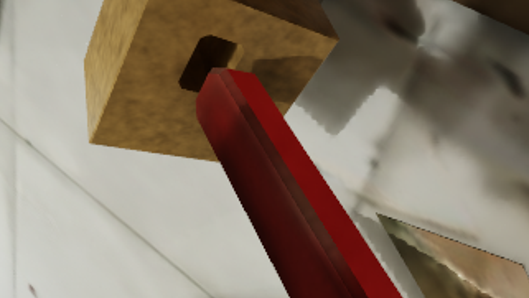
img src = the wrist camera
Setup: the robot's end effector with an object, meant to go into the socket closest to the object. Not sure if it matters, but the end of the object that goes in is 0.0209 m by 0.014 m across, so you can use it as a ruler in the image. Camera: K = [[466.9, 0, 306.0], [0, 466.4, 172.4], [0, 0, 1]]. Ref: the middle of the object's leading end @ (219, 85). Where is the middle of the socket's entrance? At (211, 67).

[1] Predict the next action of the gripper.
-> Tilt the object's rear end 10° left, pivoting on its leading end. Move the object 1 mm left and 3 mm to the near side. Then push it straight in.
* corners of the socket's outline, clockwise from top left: (203, 32), (247, 46), (218, 97), (175, 87)
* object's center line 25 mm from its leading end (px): (251, 141)
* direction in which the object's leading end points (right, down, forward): [-0.46, -0.73, 0.51]
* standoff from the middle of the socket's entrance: 6 mm
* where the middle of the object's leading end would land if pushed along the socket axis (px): (215, 73)
